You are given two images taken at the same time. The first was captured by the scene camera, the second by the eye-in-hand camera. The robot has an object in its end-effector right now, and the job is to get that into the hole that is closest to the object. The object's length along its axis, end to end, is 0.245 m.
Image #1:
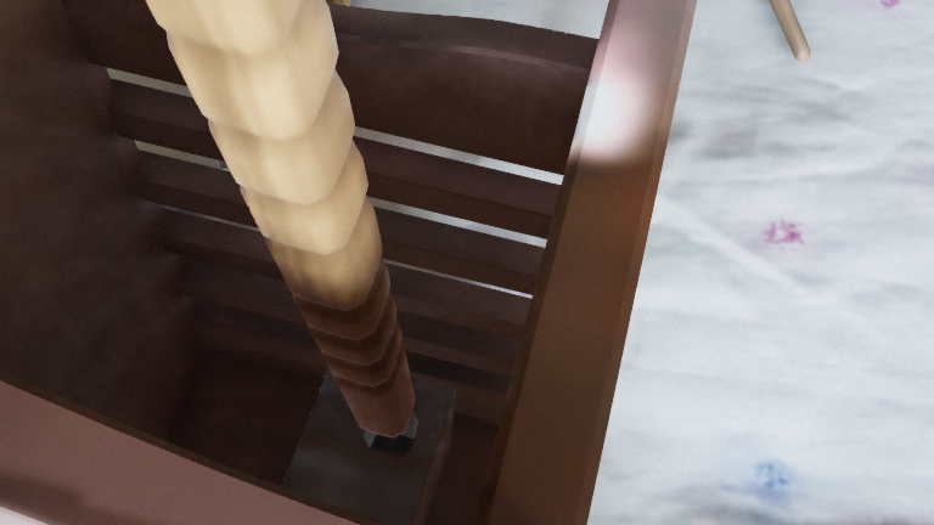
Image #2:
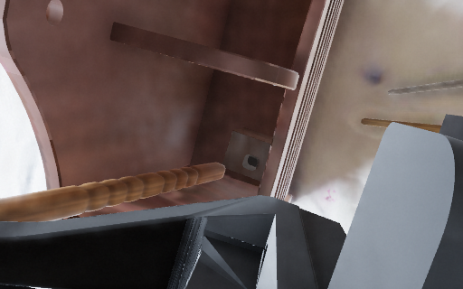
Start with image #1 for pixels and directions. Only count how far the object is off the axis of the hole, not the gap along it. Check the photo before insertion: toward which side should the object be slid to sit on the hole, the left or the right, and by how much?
The right, 0.7 mm

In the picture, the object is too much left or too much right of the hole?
Too much left

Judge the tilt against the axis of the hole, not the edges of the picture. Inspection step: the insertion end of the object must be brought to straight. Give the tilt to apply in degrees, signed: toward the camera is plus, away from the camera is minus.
8.2°

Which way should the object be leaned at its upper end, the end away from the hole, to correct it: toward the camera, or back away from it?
Back away from it

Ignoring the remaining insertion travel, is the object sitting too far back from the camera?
No.

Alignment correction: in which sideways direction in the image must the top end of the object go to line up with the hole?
Right
